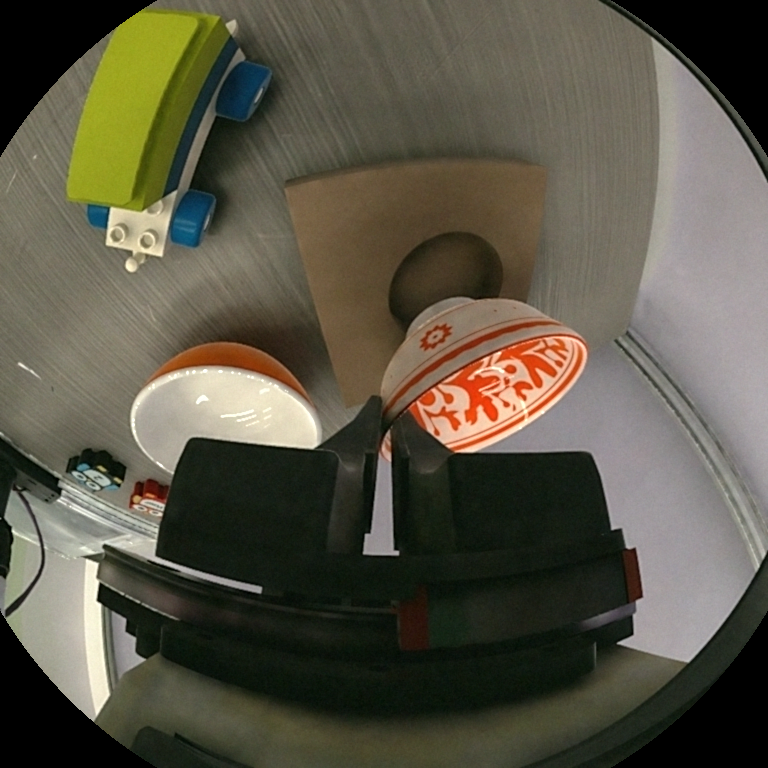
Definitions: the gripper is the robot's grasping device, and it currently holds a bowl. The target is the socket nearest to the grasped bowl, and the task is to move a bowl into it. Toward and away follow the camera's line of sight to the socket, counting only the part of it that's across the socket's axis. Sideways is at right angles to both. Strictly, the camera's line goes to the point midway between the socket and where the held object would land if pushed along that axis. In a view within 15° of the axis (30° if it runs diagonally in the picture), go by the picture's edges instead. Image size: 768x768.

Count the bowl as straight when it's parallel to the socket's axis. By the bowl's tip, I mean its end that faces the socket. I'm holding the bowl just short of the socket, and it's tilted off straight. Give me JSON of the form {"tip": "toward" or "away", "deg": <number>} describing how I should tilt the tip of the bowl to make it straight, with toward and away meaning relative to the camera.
{"tip": "away", "deg": 8}
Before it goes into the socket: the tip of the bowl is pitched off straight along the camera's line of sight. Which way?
Toward the lens
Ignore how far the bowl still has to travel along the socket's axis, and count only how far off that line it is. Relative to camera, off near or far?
Far
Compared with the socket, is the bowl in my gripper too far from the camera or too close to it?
It's too far from the camera.
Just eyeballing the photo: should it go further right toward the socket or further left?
It should go further right.
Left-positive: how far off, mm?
15.5 mm
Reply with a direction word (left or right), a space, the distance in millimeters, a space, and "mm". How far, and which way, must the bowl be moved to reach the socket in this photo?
right 15.5 mm
